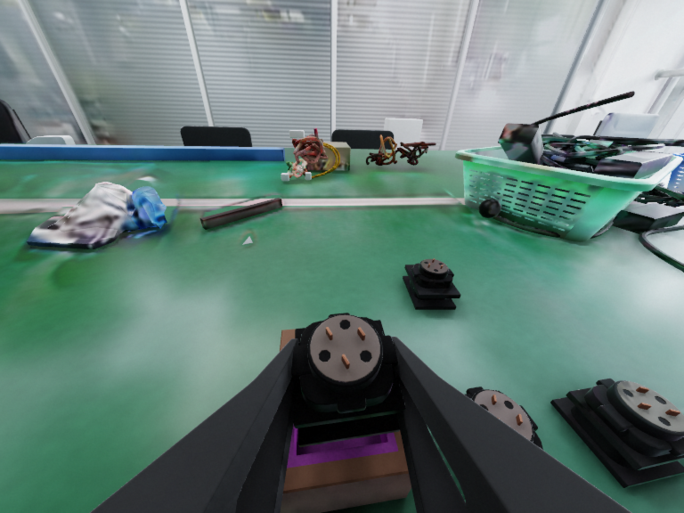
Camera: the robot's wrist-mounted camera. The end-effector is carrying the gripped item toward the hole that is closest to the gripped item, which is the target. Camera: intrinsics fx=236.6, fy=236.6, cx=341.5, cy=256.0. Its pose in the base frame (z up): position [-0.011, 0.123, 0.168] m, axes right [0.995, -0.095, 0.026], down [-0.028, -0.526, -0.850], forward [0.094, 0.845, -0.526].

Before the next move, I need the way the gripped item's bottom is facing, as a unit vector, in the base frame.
[0.03, 0.18, -0.98]
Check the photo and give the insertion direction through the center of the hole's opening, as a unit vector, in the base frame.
[0.00, 0.00, -1.00]
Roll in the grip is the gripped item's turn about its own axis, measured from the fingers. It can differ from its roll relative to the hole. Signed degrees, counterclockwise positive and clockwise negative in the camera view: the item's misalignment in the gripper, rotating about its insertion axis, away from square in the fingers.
6°
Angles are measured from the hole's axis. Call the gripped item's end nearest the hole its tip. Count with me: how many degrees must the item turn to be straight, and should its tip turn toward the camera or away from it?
10 degrees, toward the camera.
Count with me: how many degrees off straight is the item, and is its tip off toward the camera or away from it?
10 degrees, away from the camera.
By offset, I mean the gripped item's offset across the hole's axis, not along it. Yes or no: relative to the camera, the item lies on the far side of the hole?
No
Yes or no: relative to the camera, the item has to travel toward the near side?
No
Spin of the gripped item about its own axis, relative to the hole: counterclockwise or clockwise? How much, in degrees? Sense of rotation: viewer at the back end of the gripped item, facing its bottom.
0°
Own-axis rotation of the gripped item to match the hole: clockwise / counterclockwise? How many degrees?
0°
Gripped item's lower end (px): [343, 381]
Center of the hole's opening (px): [336, 396]
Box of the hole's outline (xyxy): [293, 354, 388, 455]
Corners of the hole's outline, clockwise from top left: [296, 361], [366, 354], [388, 442], [293, 455]
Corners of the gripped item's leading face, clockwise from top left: [299, 343], [374, 334], [399, 431], [299, 447]
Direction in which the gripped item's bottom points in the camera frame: [-0.02, 0.74, 0.67]
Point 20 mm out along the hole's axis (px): [337, 374]
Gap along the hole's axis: 22 mm
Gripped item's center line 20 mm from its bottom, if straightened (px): [344, 355]
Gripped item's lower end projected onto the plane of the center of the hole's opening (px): [341, 406]
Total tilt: 10°
